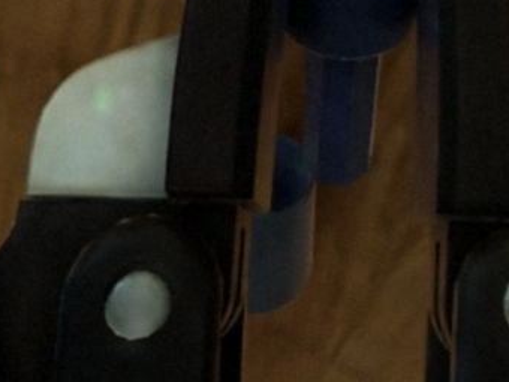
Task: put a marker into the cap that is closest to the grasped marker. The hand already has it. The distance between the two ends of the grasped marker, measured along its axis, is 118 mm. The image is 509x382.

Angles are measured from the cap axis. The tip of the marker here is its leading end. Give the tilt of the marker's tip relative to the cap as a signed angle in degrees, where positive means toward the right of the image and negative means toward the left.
+5°
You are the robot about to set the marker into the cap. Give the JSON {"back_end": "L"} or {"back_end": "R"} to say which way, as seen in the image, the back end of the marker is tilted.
{"back_end": "L"}
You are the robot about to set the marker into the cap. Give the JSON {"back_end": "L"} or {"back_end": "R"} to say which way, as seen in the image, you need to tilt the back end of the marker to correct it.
{"back_end": "R"}
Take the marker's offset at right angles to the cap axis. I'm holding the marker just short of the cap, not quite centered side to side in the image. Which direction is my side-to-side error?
Rightward.
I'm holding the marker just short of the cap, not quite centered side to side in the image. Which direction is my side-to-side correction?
Leftward.
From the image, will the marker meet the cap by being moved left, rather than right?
Yes
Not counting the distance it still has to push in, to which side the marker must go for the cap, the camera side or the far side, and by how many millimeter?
To the far side, 8.9 mm.
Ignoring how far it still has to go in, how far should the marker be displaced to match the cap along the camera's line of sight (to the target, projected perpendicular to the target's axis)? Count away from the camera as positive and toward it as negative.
+8.9 mm
